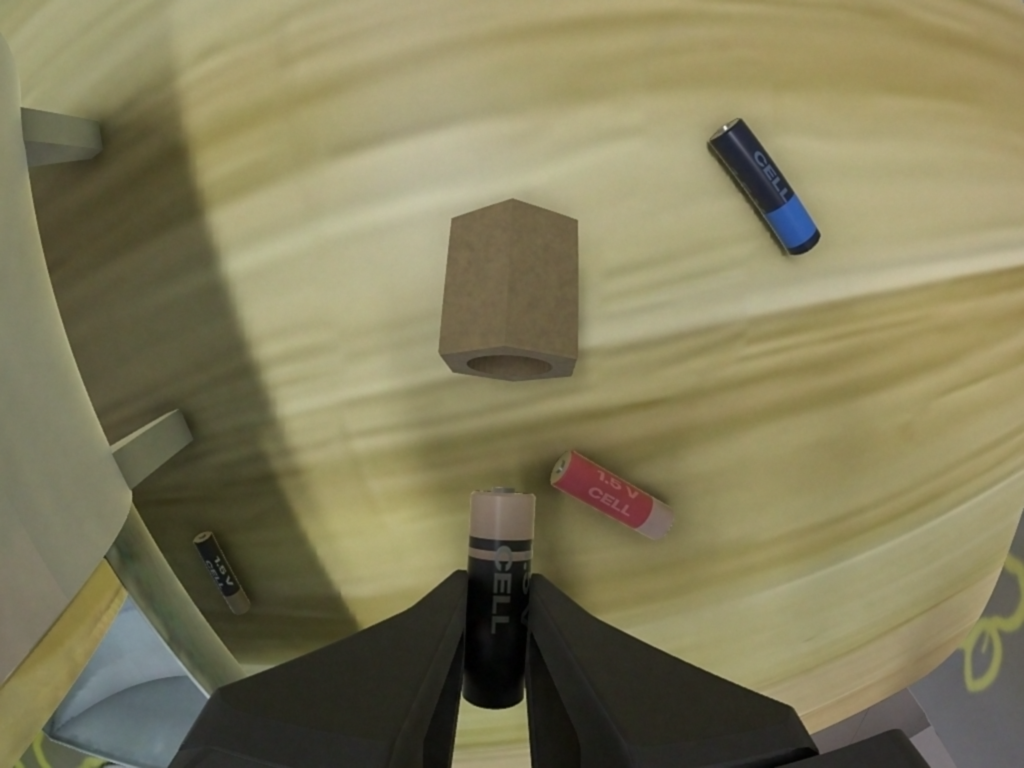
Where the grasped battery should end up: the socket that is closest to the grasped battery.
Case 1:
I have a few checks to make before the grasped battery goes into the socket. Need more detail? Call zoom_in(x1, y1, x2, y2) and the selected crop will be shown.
zoom_in(250, 160, 790, 700)
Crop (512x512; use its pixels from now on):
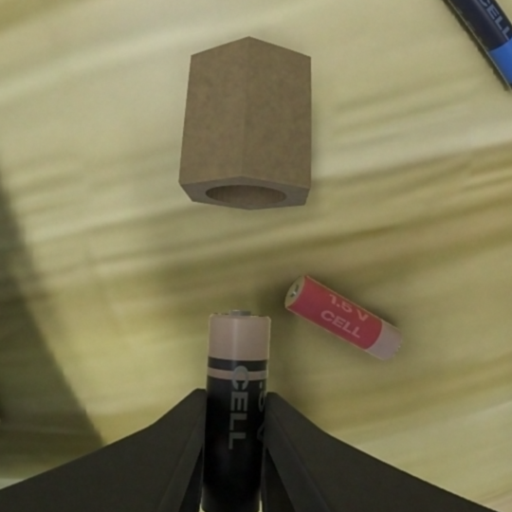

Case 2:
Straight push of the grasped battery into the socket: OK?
Yes. It's lined up and straight, so slide it straight in.

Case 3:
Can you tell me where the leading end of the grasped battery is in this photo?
(240, 310)

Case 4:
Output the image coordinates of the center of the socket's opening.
(246, 195)

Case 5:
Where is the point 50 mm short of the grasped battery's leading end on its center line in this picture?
(230, 508)

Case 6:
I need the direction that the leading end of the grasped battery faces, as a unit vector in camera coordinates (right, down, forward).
[0.05, -0.98, 0.20]

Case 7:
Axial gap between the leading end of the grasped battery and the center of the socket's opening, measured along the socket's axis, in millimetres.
27.6 mm

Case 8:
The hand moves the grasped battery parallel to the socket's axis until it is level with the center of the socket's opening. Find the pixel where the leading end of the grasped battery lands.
(245, 195)
